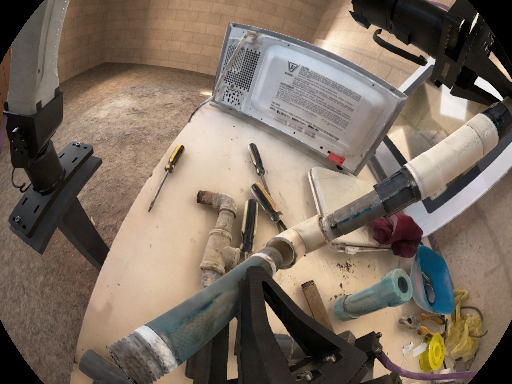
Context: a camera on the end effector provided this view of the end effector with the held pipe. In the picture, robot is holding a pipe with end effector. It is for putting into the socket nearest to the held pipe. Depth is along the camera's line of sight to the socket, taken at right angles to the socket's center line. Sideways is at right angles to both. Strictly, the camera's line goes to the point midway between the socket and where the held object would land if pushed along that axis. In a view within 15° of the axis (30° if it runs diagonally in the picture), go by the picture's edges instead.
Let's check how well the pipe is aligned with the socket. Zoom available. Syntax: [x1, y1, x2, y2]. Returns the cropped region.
[200, 210, 320, 330]
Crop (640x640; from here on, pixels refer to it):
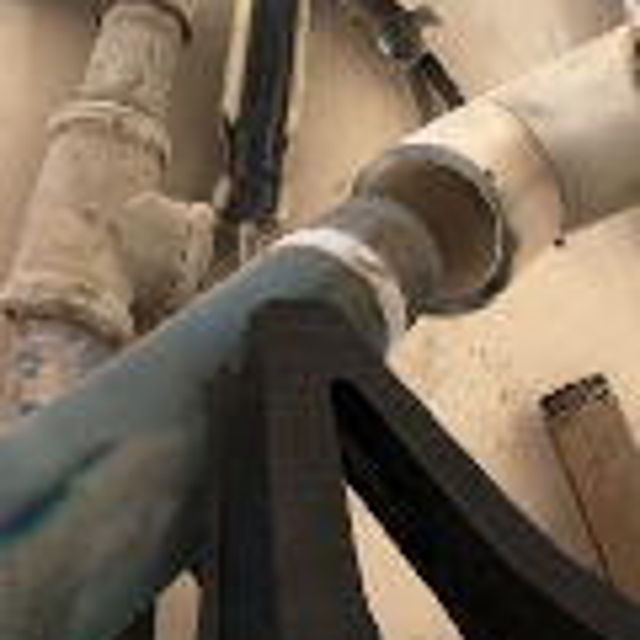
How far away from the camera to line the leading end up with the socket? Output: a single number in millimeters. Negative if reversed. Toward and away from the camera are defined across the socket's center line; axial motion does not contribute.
-6.6
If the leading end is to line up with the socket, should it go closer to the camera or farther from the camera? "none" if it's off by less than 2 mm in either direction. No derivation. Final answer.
Closer
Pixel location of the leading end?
(376, 261)
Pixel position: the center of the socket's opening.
(428, 232)
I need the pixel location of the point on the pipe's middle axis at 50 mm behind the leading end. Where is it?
(176, 436)
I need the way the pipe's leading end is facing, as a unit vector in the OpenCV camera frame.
[0.47, -0.09, 0.88]
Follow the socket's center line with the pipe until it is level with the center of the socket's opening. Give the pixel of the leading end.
(393, 249)
